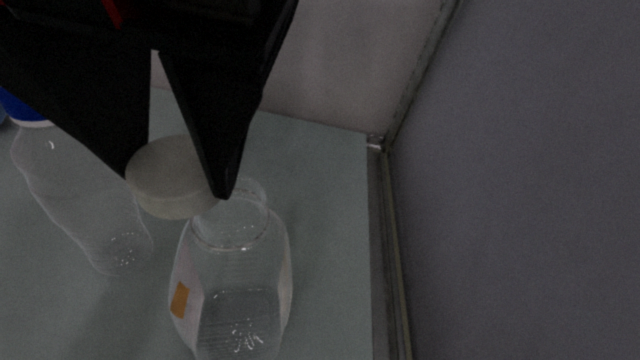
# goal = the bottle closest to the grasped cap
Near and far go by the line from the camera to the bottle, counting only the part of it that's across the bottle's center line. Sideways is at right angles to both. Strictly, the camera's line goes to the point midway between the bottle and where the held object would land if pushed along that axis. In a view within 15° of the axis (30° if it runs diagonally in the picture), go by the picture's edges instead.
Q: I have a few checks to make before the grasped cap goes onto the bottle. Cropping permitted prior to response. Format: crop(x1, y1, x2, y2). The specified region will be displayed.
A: crop(100, 100, 360, 360)
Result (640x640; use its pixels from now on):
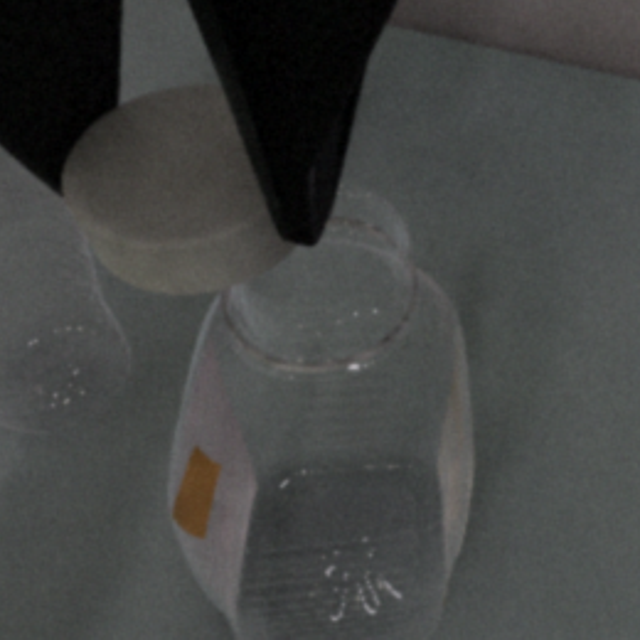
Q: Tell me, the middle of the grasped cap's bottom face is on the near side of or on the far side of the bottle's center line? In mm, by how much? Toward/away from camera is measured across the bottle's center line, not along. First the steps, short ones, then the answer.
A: Lower end at (209, 206), bottle at (319, 240)
Gap along the axis ≈ 2.9 mm
Pushed straight on, it lands at (211, 216)
Its miss has a component of 41.5 px to the far side
Scale that way ≈ 3.45 px/mm
Offset = 41.5 / 3.45 = 12.0 mm
=> 12.0 mm to the far side
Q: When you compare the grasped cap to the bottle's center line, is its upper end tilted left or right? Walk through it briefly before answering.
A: Lower end at (209, 206)
10 mm back along its center line: (197, 175)
If it were straight, that would be at (200, 171)
The difference has a component of 3.5 px left
At about 5.67 px/mm, that's 3.5 / 5.67 = 0.6 mm
Its upper end leans asin(0.6 / 10) = 3° that way, so its lower end points right
=> left
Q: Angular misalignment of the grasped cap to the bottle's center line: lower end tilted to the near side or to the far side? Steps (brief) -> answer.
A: Lower end at (209, 206)
10 mm back along its center line: (197, 175)
If it were straight, that would be at (200, 171)
The difference has a component of 2.6 px to the near side
At about 3.4 px/mm, that's 2.6 / 3.4 = 0.8 mm
Its upper end leans asin(0.8 / 10) = 5° that way, so its lower end points to the far side
=> far side
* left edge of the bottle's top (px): (222, 257)
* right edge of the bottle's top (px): (406, 224)
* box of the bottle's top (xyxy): [224, 179, 407, 313]
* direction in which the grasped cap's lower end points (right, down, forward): [-0.15, 0.64, 0.76]
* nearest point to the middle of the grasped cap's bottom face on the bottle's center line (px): (318, 231)
